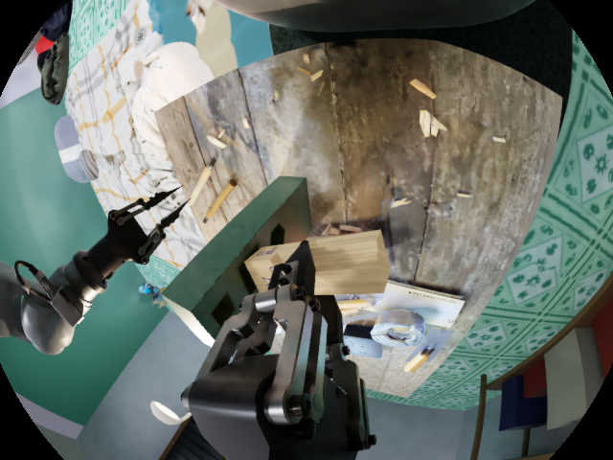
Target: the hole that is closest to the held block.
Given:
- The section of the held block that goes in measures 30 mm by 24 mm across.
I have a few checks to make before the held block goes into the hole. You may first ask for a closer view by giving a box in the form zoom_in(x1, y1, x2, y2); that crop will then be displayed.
zoom_in(200, 200, 400, 400)
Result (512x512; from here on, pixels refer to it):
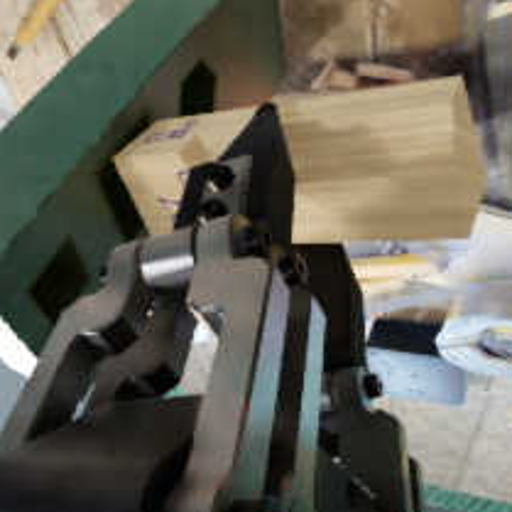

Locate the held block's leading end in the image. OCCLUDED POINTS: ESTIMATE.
(155, 179)

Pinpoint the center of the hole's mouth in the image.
(136, 181)

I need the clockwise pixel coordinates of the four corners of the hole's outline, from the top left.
(146, 112), (170, 186), (128, 246), (96, 174)

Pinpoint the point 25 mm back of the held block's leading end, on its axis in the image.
(214, 176)

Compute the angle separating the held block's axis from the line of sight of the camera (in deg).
45

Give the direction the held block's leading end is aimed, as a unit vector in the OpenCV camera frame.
[-0.83, 0.15, 0.54]

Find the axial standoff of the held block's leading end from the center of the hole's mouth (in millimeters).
7.3

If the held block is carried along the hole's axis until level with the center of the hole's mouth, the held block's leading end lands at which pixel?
(136, 173)

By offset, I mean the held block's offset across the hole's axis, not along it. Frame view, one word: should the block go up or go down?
down

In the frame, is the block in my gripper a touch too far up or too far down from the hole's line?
up

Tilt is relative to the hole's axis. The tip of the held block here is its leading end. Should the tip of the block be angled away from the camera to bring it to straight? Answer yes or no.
no

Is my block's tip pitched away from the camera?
Yes.

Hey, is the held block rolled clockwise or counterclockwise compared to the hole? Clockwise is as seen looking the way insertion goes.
Clockwise

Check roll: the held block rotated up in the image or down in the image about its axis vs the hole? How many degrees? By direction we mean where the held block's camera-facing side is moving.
12° up

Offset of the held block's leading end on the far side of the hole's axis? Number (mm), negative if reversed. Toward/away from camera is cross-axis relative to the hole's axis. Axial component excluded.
-1.1

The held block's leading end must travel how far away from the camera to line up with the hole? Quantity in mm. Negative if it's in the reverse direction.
+1.1

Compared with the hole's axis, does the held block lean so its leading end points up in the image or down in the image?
Down

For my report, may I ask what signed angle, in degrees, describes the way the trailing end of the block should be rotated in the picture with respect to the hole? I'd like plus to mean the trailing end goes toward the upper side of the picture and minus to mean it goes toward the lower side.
-13°

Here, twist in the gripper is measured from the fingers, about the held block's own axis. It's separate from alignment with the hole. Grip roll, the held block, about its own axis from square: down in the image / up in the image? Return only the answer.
Up

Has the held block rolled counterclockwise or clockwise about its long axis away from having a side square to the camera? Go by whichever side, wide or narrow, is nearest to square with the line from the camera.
Counterclockwise
